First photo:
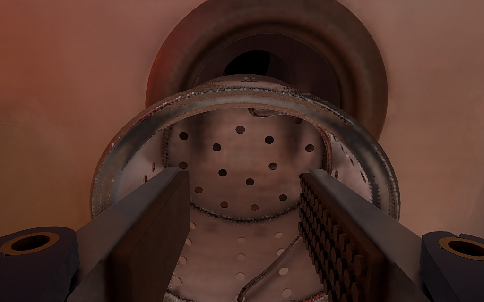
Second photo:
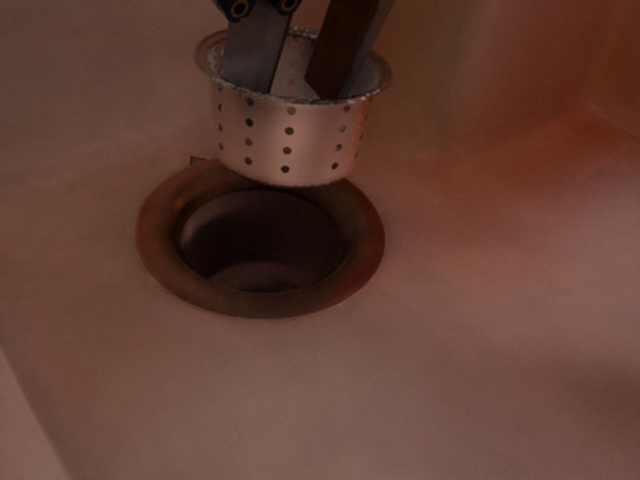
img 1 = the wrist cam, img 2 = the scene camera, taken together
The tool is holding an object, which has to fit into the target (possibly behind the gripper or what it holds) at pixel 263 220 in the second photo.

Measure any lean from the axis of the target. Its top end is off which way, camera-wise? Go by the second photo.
Away from the camera.
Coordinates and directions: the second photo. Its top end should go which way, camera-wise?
Toward the camera.
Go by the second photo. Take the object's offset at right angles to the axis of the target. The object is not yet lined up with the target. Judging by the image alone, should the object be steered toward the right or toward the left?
Toward the left
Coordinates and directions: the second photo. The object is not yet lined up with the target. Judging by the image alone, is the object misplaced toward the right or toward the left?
Toward the right
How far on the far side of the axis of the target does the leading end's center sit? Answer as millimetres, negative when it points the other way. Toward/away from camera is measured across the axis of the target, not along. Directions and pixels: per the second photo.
+10.5
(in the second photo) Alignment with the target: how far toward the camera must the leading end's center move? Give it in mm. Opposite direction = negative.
+10.5
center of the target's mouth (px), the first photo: (268, 120)
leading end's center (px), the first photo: (245, 156)
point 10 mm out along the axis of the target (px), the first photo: (271, 127)
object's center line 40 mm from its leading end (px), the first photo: (243, 228)
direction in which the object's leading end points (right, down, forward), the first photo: [0.02, -0.46, 0.89]
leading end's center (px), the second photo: (285, 152)
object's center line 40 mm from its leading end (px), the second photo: (294, 64)
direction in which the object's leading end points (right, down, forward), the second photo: [-0.12, 0.79, 0.60]
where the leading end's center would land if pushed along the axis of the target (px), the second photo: (280, 207)
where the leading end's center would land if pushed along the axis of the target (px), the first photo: (241, 127)
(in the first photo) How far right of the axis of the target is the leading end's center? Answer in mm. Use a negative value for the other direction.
-13.0
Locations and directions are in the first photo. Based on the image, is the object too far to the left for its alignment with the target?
Yes
